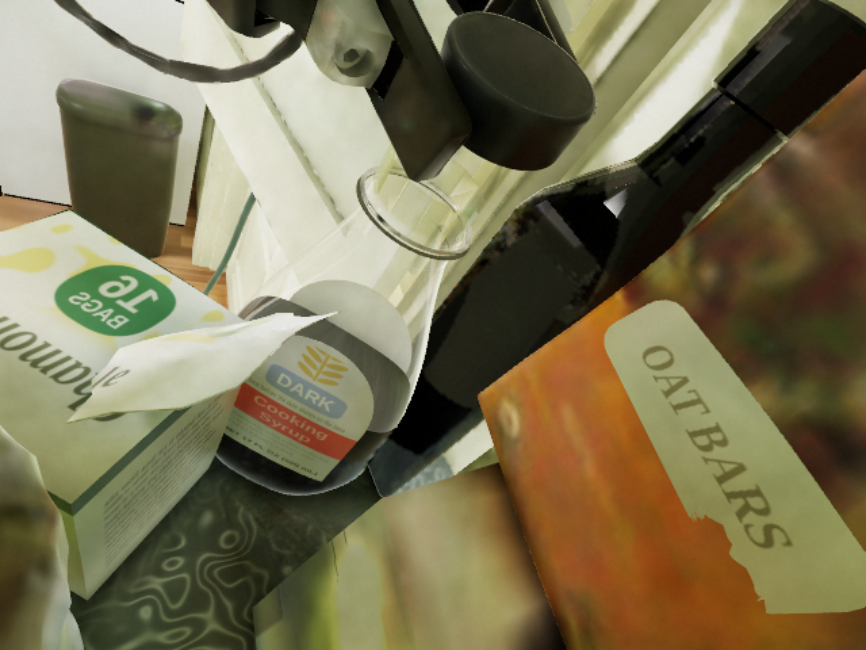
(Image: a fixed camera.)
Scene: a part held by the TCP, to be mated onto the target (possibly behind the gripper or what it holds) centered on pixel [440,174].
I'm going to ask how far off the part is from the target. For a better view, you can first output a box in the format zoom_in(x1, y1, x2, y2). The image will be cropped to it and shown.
zoom_in(290, 10, 600, 320)
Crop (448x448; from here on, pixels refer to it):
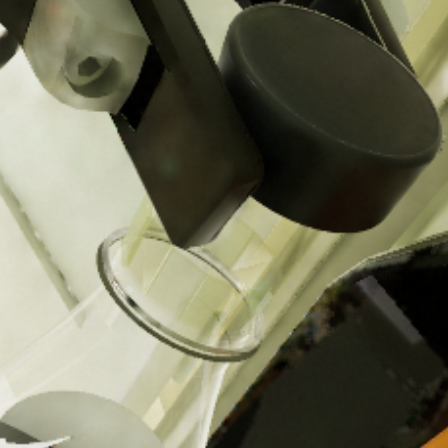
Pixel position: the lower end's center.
[299, 158]
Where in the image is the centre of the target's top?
[217, 238]
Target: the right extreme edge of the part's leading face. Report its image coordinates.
[387, 214]
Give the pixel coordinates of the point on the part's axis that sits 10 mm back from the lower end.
[327, 107]
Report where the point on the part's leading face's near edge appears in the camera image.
[269, 212]
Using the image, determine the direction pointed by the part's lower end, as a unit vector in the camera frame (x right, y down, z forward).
[-0.36, 0.47, 0.81]
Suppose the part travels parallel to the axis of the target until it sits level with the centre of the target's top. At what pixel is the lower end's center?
[235, 255]
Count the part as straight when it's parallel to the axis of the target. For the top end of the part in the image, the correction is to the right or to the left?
right
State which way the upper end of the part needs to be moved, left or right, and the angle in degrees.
Right, 4 degrees
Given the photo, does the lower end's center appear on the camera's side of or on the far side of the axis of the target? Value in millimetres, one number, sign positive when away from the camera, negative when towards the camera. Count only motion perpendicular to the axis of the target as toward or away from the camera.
-1.7
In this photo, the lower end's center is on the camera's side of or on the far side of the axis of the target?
camera's side
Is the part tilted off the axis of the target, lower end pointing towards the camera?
no
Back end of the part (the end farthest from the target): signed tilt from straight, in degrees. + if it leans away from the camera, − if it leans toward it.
-13°
